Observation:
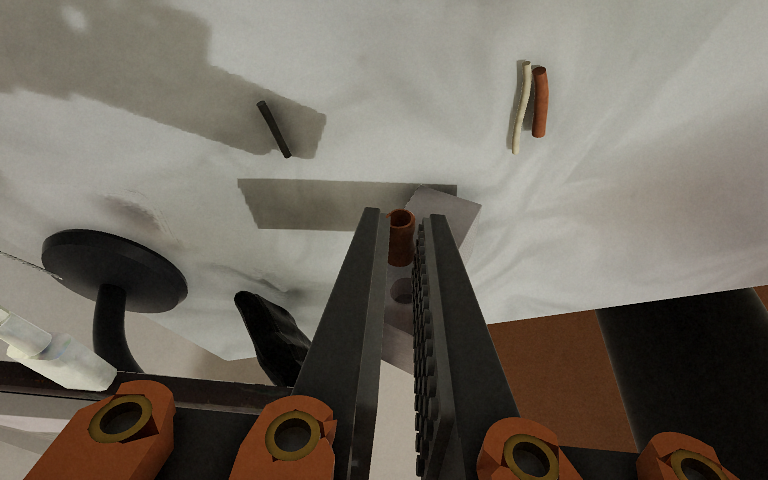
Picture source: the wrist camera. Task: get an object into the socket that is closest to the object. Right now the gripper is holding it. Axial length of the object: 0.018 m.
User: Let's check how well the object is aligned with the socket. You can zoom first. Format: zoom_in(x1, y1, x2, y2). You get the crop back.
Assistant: zoom_in(320, 190, 450, 320)
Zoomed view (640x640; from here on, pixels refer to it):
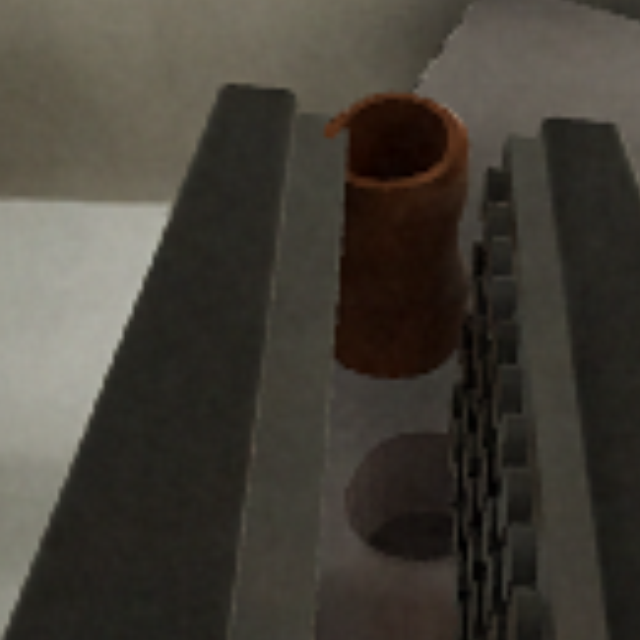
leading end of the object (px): [397, 335]
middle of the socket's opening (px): [425, 494]
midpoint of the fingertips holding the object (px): [399, 290]
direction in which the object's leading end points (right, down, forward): [0.04, 0.65, 0.76]
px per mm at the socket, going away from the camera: 12.7
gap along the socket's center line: 15.5 mm
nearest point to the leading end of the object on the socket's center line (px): [425, 358]
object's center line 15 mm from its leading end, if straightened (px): [394, 173]
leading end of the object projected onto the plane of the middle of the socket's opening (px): [400, 472]
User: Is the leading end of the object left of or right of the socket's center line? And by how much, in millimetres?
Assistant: left, 1.7 mm
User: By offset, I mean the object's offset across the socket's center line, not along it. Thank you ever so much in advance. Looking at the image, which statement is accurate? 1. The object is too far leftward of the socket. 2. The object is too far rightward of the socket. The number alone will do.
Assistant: 1
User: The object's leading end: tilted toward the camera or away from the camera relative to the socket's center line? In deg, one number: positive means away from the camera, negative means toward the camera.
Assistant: -0.9
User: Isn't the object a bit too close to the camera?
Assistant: No
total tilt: 0.9°
